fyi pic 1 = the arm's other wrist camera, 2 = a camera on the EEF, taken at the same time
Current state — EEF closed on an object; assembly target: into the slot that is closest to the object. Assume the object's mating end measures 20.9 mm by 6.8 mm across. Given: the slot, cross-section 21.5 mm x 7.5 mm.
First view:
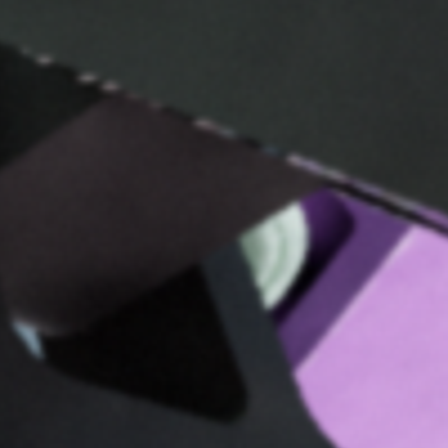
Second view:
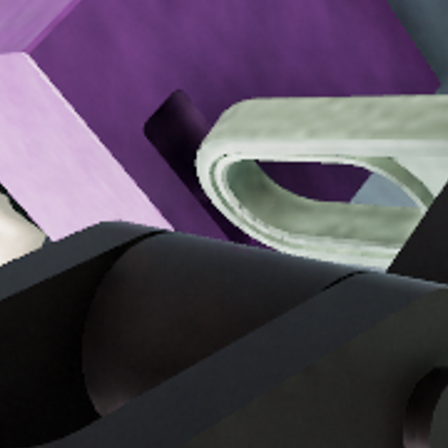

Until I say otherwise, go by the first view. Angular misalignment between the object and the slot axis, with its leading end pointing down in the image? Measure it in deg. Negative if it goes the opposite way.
12
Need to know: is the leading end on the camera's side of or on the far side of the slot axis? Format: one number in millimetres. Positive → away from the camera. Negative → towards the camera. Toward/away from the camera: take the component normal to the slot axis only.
-0.5
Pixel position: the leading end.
[269, 277]
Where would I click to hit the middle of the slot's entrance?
[277, 280]
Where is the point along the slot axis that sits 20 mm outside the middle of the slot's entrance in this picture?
[108, 253]
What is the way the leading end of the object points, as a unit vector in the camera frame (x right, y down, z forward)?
[0.74, 0.39, 0.56]
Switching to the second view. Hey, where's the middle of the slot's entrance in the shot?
[211, 172]
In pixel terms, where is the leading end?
[219, 177]
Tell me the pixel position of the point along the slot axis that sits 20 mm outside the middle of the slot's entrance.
[320, 180]
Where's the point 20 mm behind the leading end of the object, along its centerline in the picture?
[356, 184]
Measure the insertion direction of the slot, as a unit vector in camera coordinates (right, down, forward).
[-0.55, -0.04, 0.84]
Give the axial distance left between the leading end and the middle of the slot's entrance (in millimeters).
1.4 mm
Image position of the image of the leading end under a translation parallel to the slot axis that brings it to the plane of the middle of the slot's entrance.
[212, 176]
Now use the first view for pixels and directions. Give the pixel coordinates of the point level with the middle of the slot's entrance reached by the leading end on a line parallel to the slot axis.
[280, 278]
